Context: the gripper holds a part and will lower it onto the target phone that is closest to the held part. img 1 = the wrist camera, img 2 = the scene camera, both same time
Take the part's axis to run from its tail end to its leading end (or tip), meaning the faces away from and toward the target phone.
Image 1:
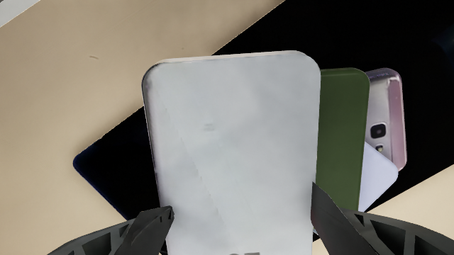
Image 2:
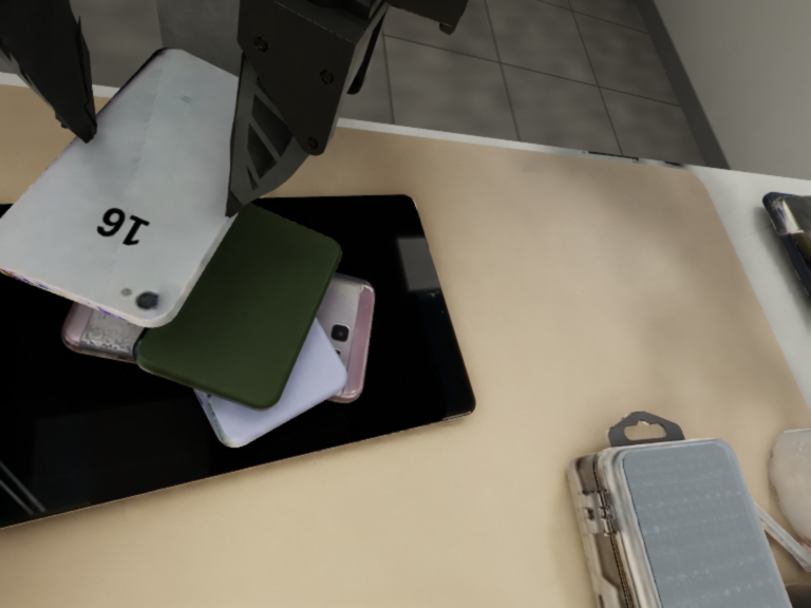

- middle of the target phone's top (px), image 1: (305, 160)
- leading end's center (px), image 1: (236, 194)
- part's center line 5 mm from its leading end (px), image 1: (237, 202)
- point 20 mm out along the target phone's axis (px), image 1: (315, 178)
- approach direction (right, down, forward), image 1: [-0.01, -0.35, 0.94]
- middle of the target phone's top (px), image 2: (249, 293)
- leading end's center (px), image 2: (165, 179)
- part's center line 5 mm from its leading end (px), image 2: (163, 171)
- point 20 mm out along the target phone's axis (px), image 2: (250, 274)
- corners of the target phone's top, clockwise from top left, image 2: (229, 192), (346, 243), (273, 412), (123, 358)
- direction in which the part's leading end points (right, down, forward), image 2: [-0.32, 0.37, 0.87]
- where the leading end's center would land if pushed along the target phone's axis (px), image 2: (179, 242)
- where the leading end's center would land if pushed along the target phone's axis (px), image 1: (233, 147)
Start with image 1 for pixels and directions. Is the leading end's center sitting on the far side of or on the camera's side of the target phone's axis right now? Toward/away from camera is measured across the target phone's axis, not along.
camera's side
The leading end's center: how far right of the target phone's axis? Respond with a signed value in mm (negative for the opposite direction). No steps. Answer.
-35.4
